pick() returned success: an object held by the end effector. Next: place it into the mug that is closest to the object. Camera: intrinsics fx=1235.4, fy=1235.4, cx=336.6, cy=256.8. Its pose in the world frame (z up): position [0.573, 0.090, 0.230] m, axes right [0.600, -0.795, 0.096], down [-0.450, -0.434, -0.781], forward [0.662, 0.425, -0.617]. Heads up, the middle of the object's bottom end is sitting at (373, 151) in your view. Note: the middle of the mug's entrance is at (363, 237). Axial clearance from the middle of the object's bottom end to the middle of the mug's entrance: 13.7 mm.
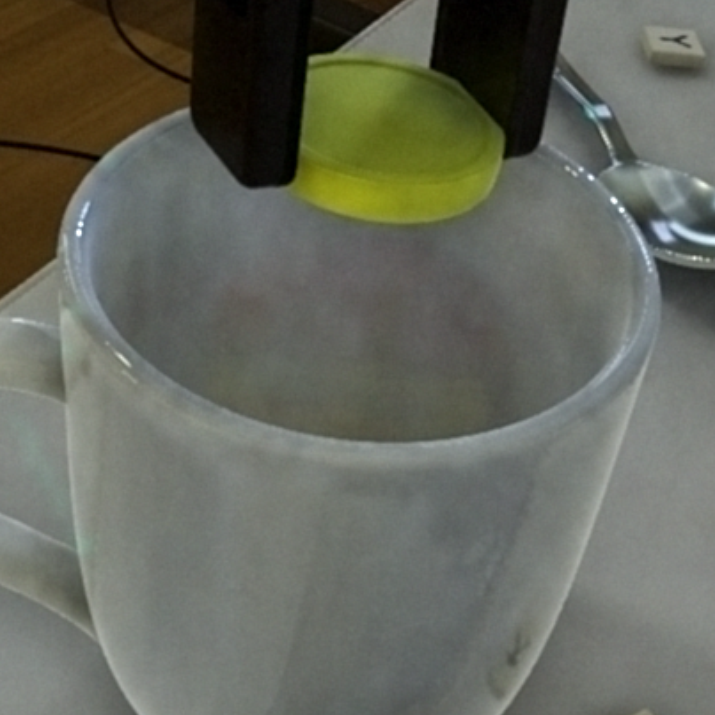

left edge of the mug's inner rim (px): (90, 199)
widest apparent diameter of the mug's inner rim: 557 px
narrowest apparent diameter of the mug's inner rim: 340 px
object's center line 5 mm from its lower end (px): (379, 118)
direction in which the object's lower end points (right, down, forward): [-0.15, 0.79, 0.59]
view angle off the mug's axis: 53°
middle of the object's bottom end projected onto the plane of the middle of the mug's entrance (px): (361, 234)
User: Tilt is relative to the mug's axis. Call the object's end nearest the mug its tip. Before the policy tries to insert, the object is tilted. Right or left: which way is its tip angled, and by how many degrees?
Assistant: Left, 3 degrees
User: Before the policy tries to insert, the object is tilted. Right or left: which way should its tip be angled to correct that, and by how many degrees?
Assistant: Right, 3 degrees
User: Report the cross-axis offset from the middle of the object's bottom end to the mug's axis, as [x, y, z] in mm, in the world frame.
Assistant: [-0.4, -0.6, 0.0]
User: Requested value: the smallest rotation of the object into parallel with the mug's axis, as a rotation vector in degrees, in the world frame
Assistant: [-2, -3, 0]
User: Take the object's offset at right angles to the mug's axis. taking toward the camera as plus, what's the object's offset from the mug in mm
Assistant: -1 mm
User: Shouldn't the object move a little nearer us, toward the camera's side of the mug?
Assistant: Yes
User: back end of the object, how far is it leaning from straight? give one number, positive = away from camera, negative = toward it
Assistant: +2°
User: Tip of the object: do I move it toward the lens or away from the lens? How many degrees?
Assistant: Away from the lens, 2°
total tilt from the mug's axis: 4°
